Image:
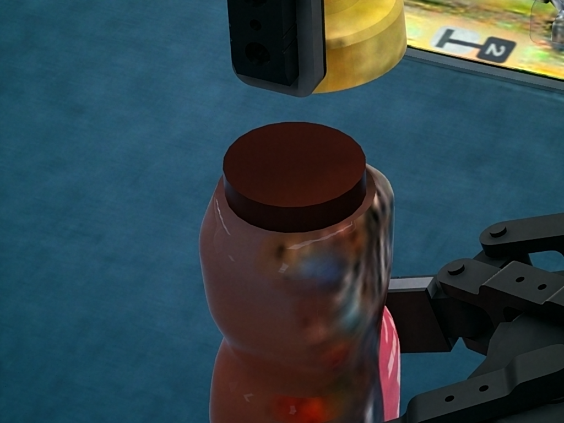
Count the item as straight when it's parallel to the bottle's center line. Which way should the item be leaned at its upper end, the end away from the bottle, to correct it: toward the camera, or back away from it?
Toward the camera
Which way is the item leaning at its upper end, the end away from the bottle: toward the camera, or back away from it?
Back away from it
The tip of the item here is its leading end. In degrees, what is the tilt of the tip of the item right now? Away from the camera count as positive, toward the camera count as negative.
-3°
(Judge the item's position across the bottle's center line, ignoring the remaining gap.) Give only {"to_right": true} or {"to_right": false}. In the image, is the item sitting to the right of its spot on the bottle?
{"to_right": true}
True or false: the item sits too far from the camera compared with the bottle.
True
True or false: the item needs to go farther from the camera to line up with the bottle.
False
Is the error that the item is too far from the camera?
Yes
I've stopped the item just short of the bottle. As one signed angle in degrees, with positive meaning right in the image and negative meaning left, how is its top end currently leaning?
-3°
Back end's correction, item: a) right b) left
a
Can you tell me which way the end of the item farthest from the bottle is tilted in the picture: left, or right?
Left
